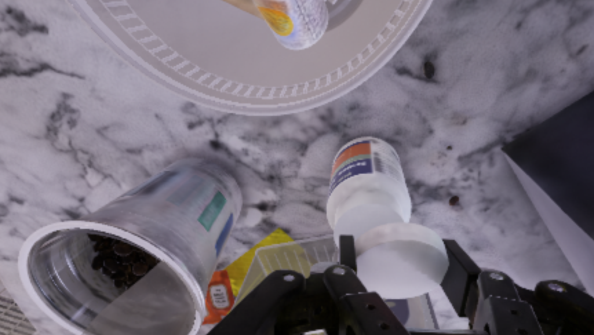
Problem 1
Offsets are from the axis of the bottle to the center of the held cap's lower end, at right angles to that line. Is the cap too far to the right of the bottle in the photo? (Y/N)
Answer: Y

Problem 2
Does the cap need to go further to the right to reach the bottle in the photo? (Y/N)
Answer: N

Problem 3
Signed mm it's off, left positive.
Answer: -13 mm

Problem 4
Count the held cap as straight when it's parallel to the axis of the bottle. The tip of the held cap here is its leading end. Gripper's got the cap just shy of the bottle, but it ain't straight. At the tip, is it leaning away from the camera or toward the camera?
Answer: Toward
